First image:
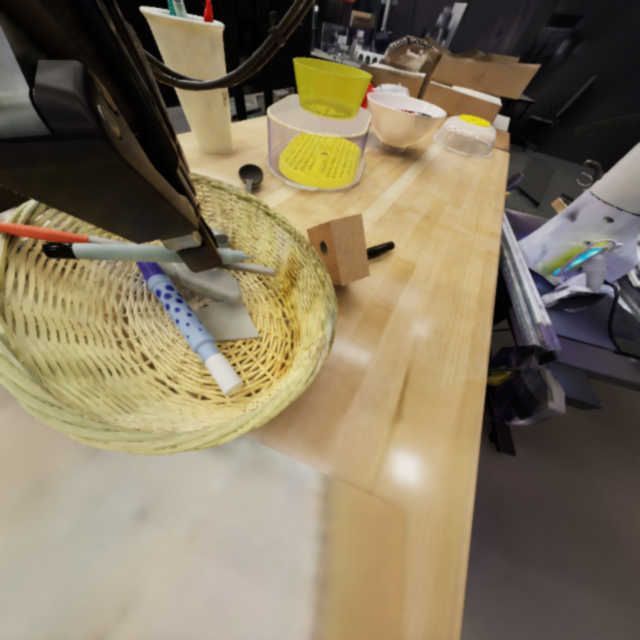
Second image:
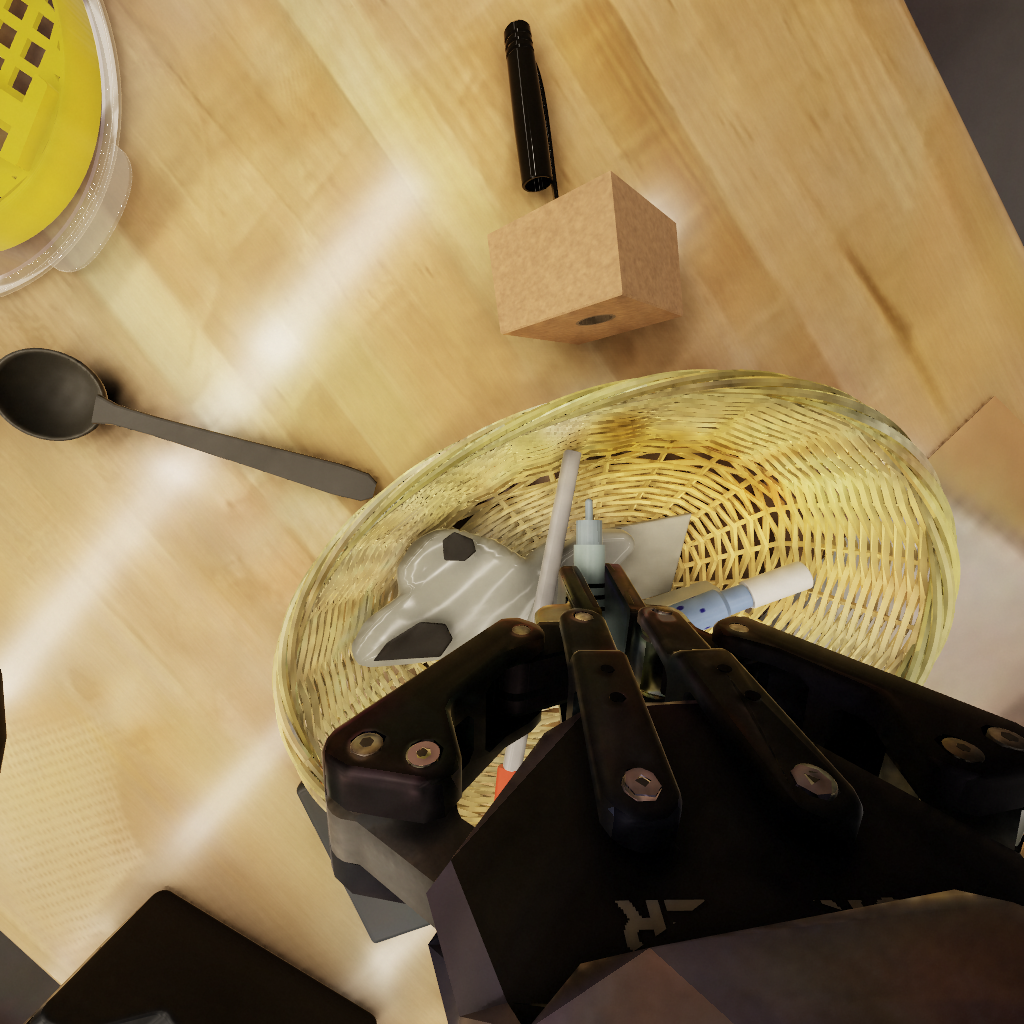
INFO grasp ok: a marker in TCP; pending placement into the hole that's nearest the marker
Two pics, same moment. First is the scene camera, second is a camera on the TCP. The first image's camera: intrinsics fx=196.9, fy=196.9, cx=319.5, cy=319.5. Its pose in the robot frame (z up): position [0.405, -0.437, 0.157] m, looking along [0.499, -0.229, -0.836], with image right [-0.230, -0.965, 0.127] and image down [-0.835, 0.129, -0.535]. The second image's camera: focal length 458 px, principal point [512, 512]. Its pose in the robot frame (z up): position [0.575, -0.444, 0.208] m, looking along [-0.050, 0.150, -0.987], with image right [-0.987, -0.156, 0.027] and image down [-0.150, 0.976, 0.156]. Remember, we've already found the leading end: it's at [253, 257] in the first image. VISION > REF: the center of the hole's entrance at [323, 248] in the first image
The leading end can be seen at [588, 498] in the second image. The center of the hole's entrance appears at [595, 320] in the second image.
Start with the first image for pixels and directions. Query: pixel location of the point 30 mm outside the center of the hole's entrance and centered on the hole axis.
[293, 256]
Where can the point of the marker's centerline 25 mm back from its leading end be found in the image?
[219, 256]
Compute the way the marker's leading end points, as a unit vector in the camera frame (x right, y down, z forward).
[0.87, -0.12, 0.48]
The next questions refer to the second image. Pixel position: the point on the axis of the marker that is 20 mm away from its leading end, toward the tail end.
[589, 553]
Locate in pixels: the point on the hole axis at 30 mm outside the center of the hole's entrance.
[605, 408]
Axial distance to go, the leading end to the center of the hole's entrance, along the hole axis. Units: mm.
61.0 mm
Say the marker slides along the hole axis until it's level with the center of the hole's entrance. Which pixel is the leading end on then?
[568, 323]
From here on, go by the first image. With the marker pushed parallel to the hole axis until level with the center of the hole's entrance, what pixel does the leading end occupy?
[318, 240]
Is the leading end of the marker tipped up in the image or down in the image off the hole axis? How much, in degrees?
16° down
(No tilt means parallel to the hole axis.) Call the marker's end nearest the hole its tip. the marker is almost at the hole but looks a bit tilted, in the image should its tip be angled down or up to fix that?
its tip should be angled up.
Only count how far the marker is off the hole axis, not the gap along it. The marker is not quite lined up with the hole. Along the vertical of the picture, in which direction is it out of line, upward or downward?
Upward
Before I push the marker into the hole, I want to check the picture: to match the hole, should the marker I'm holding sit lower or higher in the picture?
lower
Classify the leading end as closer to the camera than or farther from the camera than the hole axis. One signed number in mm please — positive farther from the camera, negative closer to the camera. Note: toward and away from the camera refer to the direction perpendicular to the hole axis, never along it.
6.2
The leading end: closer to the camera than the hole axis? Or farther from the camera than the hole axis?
Farther
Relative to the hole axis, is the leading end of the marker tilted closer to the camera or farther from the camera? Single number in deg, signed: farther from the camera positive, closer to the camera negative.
3
